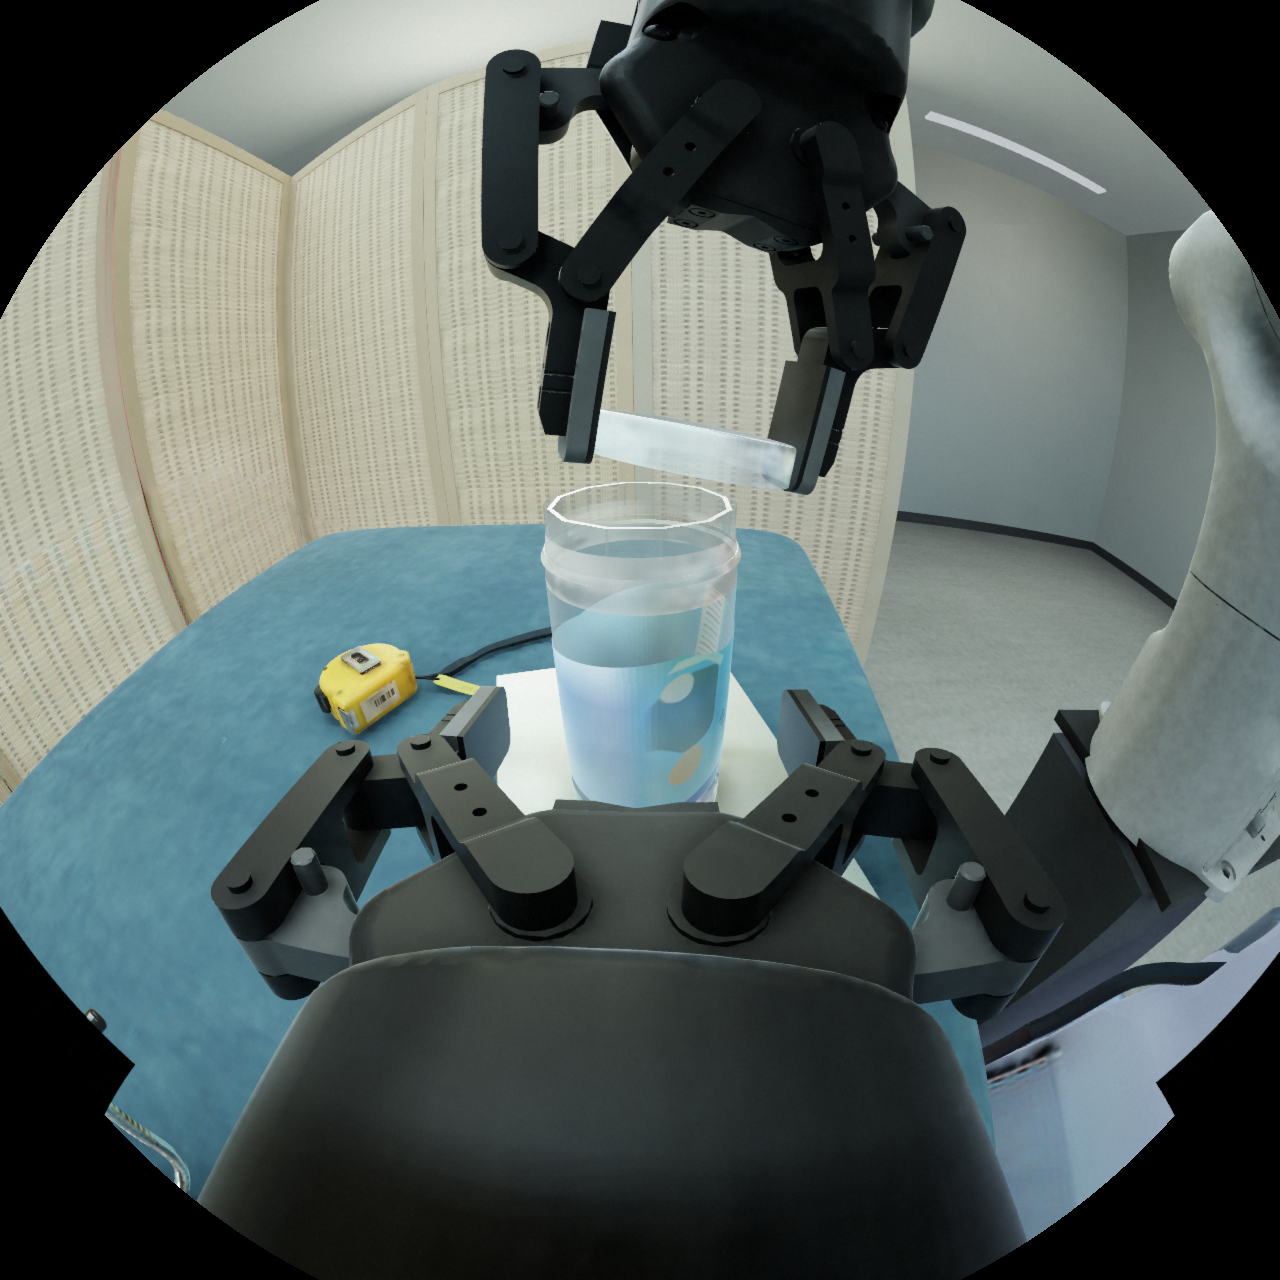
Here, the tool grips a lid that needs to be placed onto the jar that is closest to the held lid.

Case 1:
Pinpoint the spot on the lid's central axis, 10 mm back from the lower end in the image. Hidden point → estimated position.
[694, 427]

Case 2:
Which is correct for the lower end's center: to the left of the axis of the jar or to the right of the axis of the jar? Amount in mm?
right, 13.2 mm

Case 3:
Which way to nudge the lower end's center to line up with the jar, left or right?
left

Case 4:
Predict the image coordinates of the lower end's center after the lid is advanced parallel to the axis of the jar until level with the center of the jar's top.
[687, 497]

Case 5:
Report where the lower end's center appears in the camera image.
[688, 462]

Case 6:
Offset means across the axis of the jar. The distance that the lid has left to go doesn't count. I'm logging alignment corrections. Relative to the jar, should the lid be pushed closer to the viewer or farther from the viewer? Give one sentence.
It should be pushed closer to the viewer.

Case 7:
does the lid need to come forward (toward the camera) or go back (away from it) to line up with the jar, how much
forward, 4.7 mm

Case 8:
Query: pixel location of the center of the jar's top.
[639, 500]

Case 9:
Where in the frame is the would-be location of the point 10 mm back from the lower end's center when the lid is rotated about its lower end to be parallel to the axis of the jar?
[688, 426]

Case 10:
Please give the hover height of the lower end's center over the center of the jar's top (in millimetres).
9.7 mm

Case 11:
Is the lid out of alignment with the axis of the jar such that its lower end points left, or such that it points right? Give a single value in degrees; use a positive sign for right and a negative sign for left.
-10

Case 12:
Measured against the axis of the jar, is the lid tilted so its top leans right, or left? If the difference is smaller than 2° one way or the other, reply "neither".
right

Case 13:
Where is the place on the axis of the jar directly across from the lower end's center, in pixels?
[638, 465]

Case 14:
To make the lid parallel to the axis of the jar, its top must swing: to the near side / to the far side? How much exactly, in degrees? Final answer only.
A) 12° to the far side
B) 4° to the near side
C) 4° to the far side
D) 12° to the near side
B

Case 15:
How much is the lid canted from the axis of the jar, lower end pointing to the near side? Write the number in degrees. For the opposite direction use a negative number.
4
